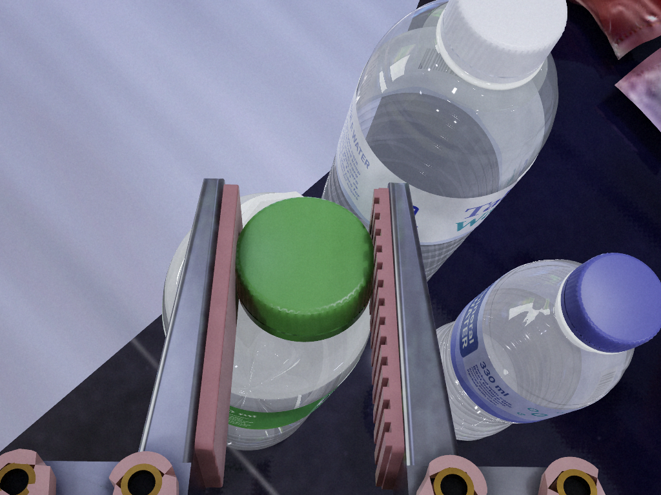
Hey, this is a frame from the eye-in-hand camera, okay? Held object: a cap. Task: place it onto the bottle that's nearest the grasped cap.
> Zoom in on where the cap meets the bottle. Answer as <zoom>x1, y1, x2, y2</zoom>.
<zoom>120, 150, 450, 480</zoom>
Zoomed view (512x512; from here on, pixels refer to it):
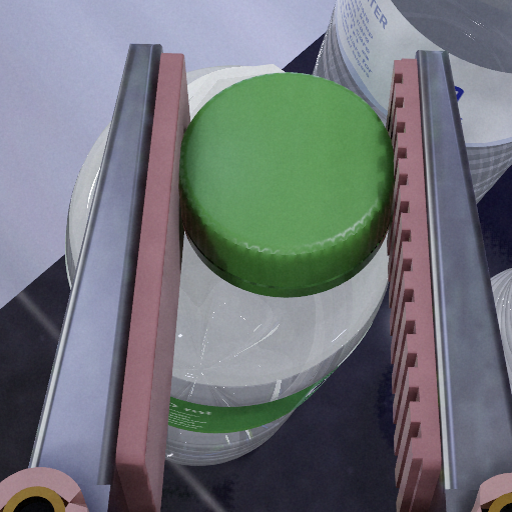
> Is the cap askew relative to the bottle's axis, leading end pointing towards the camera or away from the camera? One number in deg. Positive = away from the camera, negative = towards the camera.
-11
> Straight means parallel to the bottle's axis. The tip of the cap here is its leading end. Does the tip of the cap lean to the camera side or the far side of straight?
It leans to the camera side, by 11°.
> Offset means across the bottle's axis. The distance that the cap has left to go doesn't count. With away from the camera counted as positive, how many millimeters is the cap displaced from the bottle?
-11.2 mm
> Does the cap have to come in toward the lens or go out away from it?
out
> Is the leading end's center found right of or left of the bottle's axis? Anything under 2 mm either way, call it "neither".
Right
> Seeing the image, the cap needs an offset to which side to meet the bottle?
The left
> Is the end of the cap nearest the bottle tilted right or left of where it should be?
right
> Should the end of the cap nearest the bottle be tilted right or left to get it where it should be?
left
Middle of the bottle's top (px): x=256, y=136
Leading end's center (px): x=286, y=201
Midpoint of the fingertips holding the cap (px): x=288, y=106
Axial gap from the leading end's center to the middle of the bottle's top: 8.7 mm
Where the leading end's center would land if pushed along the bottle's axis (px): x=280, y=218
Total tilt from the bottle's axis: 14°
